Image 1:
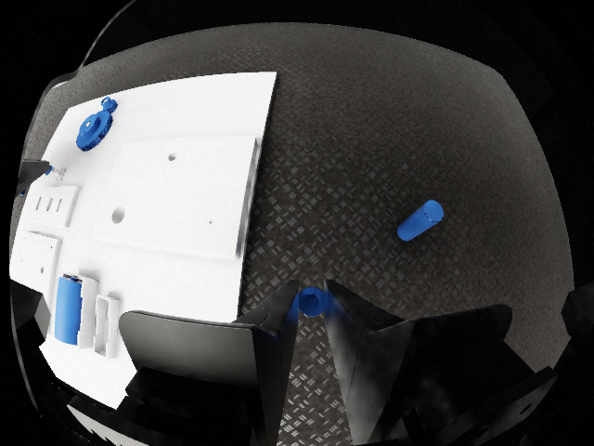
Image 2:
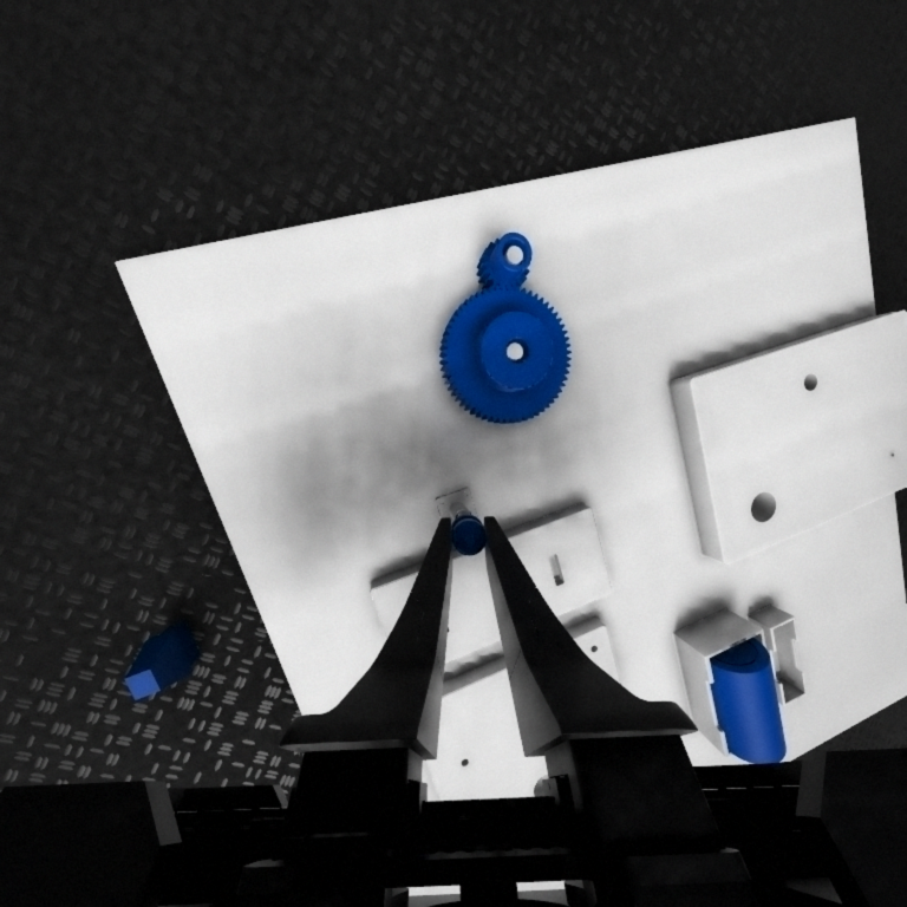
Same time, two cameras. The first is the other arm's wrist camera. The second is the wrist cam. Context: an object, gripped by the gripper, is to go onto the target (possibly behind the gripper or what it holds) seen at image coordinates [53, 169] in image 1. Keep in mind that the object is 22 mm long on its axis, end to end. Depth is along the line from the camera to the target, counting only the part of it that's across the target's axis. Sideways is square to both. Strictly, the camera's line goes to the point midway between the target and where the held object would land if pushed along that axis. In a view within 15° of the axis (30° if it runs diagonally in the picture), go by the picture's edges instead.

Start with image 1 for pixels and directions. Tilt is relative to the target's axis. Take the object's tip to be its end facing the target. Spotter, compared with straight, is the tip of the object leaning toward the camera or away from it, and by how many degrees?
Toward the camera, 9°

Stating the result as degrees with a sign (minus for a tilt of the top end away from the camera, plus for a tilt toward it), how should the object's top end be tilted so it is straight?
+9°

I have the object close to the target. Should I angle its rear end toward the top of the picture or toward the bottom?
Bottom

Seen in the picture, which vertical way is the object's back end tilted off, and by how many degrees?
Up, 8°

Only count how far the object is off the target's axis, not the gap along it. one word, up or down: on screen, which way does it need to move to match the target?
up

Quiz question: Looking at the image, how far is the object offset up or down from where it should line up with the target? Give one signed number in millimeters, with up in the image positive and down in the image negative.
-4.5 mm

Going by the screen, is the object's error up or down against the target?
The error is down on the screen.
